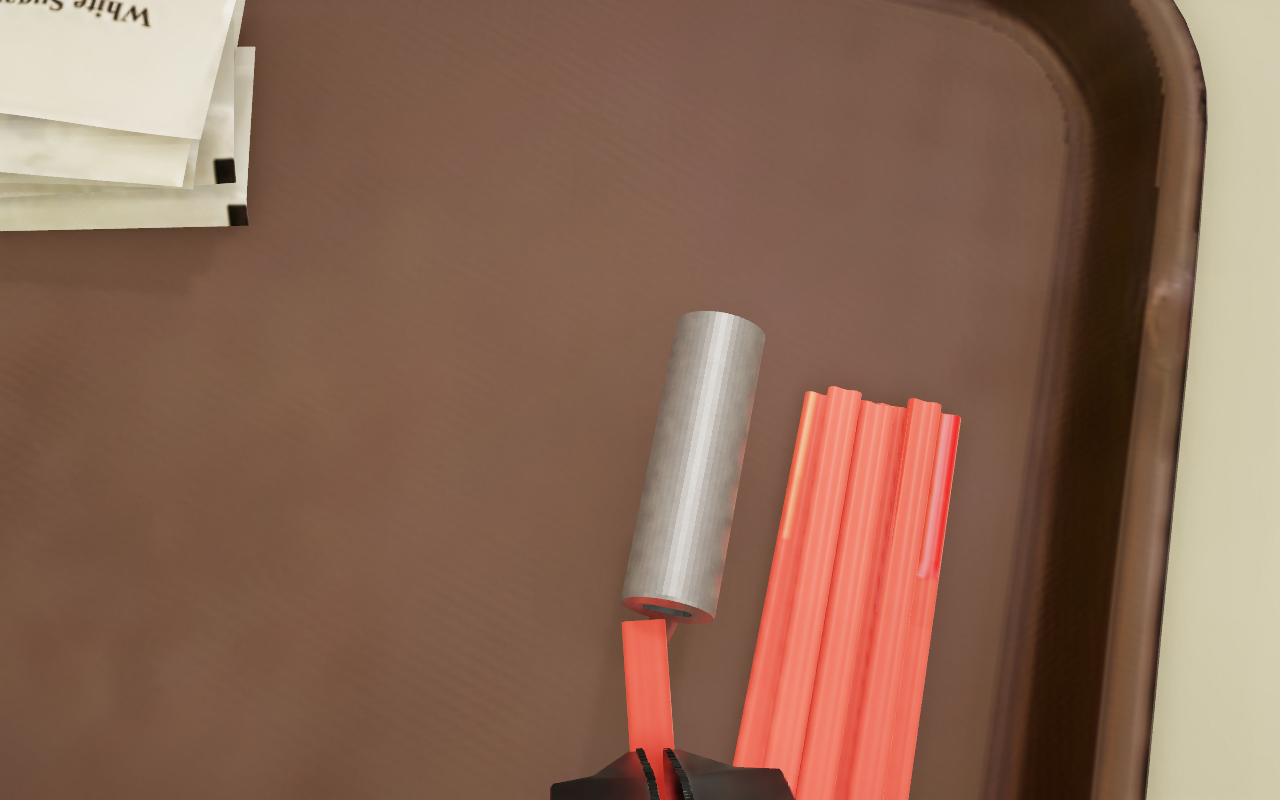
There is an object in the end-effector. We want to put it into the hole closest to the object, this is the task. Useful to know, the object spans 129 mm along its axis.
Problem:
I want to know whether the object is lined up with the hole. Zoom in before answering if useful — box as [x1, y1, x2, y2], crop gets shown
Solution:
[530, 570, 750, 790]
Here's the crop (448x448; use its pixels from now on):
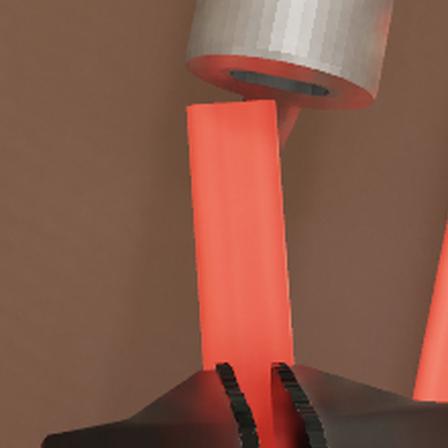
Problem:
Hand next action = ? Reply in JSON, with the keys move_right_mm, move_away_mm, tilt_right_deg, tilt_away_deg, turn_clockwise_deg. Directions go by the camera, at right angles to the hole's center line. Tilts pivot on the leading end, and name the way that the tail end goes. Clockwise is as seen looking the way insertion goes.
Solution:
{"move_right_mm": 3.2, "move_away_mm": -2.9, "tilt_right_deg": -15, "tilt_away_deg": -8, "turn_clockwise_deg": 0}
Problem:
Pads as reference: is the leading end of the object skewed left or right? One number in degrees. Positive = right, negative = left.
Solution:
0
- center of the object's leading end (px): (231, 103)
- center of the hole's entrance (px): (279, 83)
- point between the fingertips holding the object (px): (248, 397)
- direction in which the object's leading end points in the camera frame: [-0.07, -0.97, 0.22]
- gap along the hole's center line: 1.6 mm
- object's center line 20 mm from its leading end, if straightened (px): (178, 373)
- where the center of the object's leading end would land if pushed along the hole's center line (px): (235, 83)
